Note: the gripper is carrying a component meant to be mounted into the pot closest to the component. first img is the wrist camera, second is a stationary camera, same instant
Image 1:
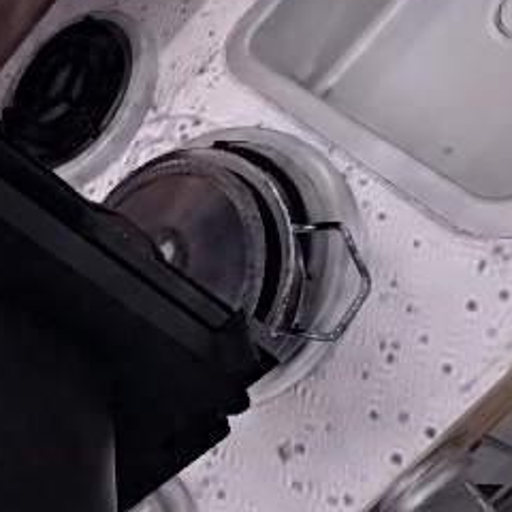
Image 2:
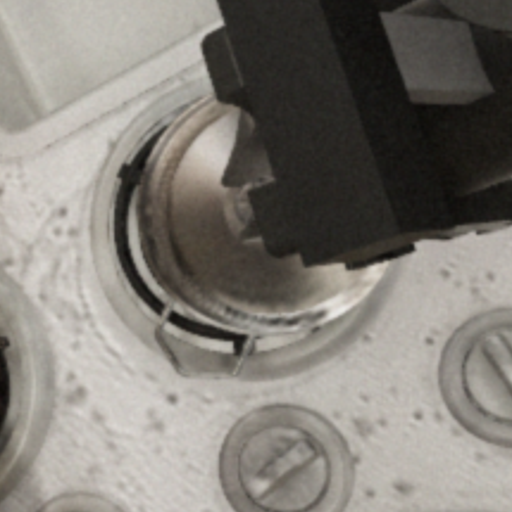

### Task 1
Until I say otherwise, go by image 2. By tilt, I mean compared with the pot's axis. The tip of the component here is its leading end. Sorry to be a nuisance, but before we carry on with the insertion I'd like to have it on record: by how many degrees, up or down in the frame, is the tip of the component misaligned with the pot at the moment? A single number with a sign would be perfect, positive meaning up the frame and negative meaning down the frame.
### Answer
+4°
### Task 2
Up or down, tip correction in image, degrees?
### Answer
Down 4°
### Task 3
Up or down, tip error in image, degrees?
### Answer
Up 4°
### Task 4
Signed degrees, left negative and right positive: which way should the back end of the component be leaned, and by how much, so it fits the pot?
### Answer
+4°
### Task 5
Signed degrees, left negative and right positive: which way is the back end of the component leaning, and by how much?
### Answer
-4°
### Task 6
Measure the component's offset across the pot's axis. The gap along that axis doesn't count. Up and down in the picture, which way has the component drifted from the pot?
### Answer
Down
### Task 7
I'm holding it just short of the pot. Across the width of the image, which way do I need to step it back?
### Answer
To the left.
